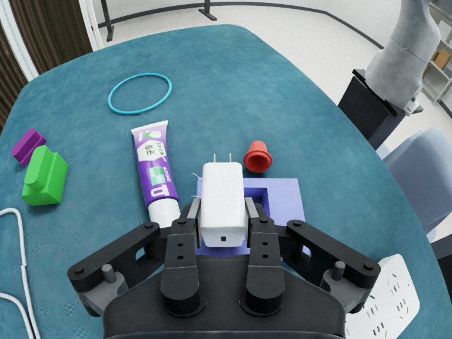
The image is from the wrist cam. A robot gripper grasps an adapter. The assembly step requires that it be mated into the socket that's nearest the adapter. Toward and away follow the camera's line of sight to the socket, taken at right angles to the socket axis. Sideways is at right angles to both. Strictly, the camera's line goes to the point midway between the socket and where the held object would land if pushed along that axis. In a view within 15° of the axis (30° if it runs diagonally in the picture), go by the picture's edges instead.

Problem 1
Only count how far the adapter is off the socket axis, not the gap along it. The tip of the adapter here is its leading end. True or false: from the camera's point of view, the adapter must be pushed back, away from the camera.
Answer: True
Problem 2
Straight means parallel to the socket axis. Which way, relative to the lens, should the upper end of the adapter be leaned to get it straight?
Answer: Toward the lens
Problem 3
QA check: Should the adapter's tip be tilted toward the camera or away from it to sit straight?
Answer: The tip should be tilted 2.9° away from the camera.
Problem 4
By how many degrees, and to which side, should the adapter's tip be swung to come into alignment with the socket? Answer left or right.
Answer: 4.8 degrees, left
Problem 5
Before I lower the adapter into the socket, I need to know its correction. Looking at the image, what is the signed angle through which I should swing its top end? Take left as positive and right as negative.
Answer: -4.8°
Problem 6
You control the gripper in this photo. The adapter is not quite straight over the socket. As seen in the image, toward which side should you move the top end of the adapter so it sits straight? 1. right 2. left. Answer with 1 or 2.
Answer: 1
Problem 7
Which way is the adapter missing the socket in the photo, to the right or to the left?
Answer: It's missing it to the left.
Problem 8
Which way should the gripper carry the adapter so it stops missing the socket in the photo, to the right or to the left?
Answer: It should carry it to the right.
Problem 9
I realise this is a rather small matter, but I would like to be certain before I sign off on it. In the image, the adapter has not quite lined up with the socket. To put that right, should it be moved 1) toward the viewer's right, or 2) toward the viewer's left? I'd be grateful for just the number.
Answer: 1
